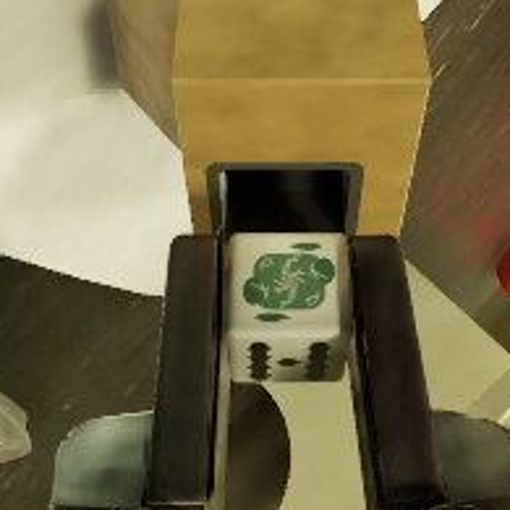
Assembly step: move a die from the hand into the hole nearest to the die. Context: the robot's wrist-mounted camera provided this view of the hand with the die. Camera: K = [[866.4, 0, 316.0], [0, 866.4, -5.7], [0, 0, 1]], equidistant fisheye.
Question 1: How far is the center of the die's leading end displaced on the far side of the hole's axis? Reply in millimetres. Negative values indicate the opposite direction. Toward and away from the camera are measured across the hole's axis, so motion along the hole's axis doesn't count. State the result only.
-6.0

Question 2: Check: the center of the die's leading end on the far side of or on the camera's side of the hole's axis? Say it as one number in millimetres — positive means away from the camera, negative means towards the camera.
-6.0

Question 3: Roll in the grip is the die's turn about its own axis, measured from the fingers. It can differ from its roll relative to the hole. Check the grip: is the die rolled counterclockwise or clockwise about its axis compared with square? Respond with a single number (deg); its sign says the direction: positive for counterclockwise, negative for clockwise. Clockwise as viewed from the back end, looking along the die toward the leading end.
-1
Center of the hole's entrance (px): x=284, y=206
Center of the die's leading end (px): x=287, y=259
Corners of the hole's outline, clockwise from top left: x=218, y=170, x=351, y=169, x=343, y=238, x=224, y=239
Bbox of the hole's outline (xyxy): [218, 169, 351, 239]
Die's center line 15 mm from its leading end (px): x=290, y=354
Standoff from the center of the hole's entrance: 13.0 mm
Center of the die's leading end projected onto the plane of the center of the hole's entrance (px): x=286, y=185
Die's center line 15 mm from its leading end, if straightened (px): x=289, y=356
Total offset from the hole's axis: 6.0 mm
